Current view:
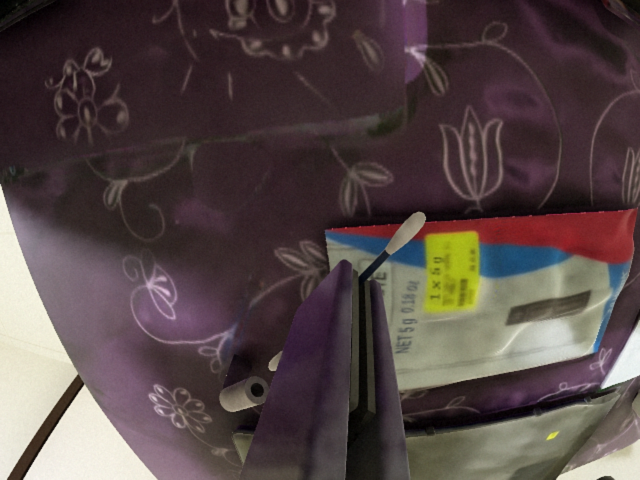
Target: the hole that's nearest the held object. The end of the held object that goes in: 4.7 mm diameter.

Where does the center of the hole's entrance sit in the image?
[257, 389]
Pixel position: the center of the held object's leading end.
[270, 368]
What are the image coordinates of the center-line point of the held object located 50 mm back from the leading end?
[353, 287]
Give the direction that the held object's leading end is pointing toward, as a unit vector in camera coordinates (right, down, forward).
[-0.58, 0.70, 0.41]
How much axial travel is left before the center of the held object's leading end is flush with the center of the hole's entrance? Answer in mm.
14.8 mm
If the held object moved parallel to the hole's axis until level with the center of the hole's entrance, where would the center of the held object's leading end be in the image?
[251, 377]
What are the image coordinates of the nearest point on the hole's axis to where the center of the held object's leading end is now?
[276, 382]
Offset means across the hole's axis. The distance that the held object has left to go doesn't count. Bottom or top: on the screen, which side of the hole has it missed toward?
top
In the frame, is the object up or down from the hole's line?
It's up from the line in the frame.
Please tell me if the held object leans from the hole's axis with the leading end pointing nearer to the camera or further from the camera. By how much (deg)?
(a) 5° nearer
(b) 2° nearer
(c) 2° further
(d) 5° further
a
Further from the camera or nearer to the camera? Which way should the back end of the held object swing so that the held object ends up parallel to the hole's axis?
Nearer
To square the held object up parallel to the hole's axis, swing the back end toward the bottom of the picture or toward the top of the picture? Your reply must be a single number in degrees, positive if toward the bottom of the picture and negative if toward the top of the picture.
13
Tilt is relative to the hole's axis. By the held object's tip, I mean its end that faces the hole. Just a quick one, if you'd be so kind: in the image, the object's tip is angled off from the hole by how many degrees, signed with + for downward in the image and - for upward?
+13°
